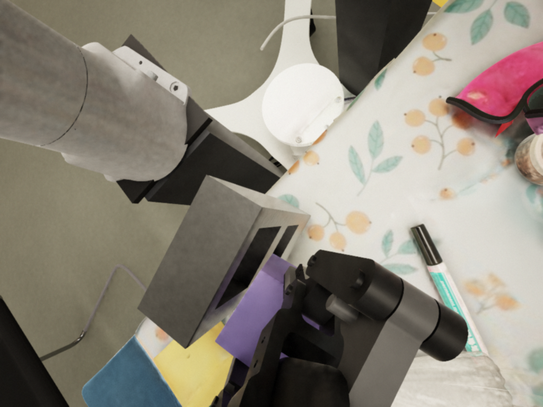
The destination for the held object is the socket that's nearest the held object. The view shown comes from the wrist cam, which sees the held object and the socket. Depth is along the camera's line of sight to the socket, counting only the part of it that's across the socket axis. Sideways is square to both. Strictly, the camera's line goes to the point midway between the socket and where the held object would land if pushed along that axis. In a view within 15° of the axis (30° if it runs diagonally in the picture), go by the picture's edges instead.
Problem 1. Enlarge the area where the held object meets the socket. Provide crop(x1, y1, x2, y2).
crop(130, 157, 380, 407)
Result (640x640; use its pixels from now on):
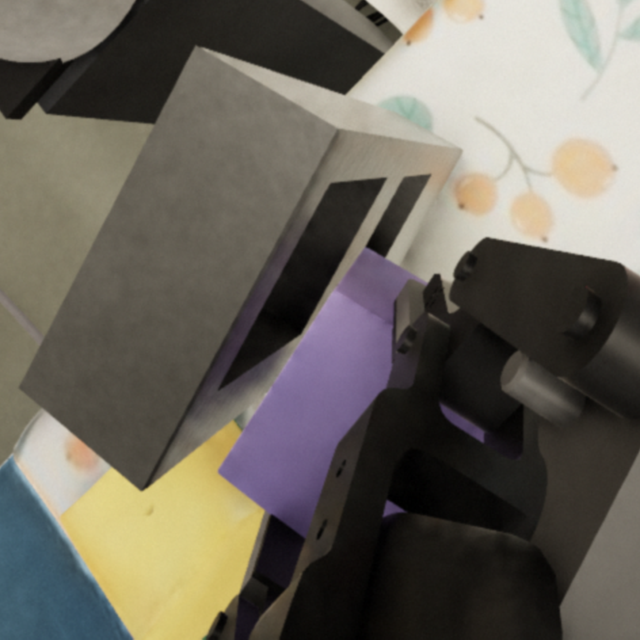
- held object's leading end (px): (300, 344)
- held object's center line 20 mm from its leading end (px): (365, 390)
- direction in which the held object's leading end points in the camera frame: [-0.83, -0.54, 0.12]
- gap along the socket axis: 6.8 mm
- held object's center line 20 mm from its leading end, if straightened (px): (365, 390)
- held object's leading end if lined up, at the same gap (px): (334, 284)
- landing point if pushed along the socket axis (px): (279, 329)
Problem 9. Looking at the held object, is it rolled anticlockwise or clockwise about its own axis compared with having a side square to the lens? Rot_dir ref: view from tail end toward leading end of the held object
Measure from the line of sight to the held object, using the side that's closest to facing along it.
anticlockwise
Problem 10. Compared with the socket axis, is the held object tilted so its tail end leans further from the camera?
yes
